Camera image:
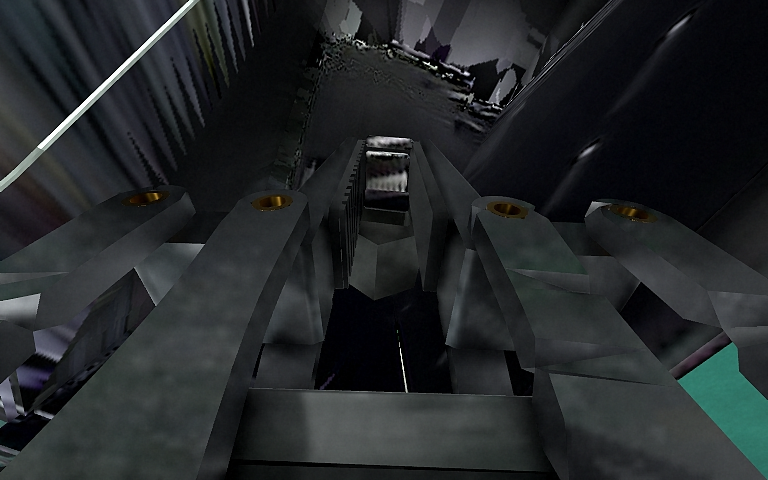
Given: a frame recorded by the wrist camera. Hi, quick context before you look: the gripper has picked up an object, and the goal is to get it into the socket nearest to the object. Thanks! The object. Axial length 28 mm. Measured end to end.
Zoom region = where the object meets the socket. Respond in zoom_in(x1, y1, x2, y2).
zoom_in(340, 90, 510, 260)
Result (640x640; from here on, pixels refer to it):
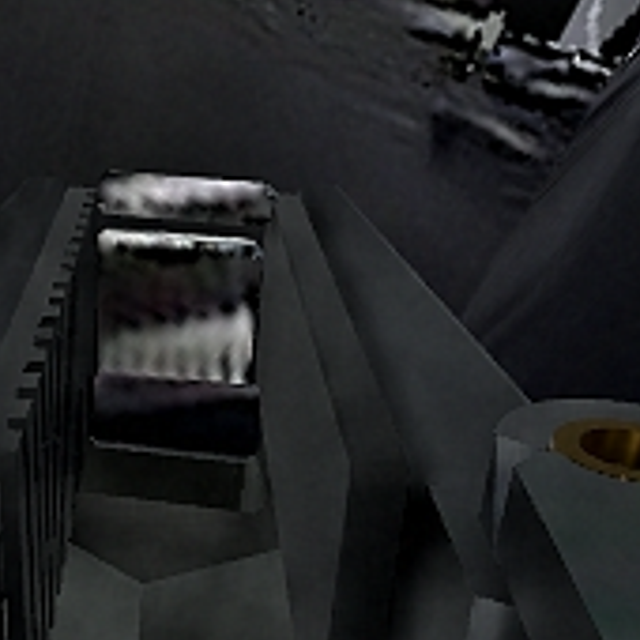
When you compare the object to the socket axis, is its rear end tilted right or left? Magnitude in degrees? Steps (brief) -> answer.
Leading end at (169, 443)
20 mm back along its center line: (185, 260)
If it were straight, that would be at (182, 280)
The difference has a component of 1.3 px right
At about 9.93 px/mm, that's 1.3 / 9.93 = 0.1 mm
Its rear end leans asin(0.1 / 20) = 0° that way
Answer: 0°
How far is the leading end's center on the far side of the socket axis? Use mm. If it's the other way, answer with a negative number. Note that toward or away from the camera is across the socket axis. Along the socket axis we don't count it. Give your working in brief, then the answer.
Leading end at (169, 443), socket at (166, 459)
Gap along the axis ≈ 2.5 mm
Pushed straight in, it lands at (167, 461)
Its miss has a component of 1.9 px towards the camera
Scale that way ≈ 5.4 px/mm
Offset = 1.9 / 5.4 = 0.4 mm
Answer: -0.4
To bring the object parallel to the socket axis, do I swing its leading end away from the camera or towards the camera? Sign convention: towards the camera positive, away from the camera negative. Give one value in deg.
-17
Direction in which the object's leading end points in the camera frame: [-0.08, 0.89, 0.45]
